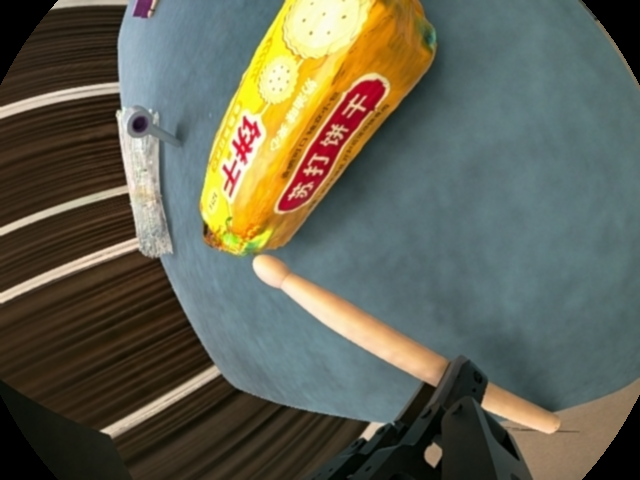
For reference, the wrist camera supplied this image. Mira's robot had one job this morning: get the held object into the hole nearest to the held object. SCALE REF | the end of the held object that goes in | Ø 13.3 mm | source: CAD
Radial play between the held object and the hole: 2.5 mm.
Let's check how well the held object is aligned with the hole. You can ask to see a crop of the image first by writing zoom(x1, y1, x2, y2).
zoom(40, 30, 370, 360)
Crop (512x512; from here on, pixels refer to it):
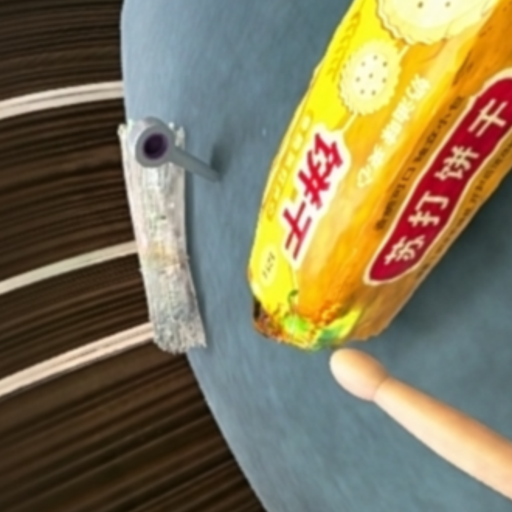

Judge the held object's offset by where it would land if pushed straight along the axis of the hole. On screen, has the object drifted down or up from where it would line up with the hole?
Down

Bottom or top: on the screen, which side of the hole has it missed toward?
bottom

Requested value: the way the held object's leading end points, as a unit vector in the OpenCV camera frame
[-0.84, -0.51, 0.18]

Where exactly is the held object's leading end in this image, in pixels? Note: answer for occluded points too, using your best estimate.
(333, 355)

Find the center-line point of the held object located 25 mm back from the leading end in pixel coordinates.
(395, 397)

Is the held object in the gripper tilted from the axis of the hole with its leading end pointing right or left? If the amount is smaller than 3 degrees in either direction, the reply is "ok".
left

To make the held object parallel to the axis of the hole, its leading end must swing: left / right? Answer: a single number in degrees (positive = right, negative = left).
11

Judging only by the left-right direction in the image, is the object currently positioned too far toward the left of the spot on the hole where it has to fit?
Yes

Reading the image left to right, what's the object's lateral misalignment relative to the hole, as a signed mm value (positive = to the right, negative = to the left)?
-3 mm

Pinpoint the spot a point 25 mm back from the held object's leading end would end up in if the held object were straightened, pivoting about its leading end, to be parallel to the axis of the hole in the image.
(385, 405)

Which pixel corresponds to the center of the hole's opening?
(155, 146)

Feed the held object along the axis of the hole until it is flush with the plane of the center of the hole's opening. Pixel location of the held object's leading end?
(154, 154)

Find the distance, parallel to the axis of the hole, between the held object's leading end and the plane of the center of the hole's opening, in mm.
Hard to tell from this far: probably 225 to 258 mm. A closer look would help.
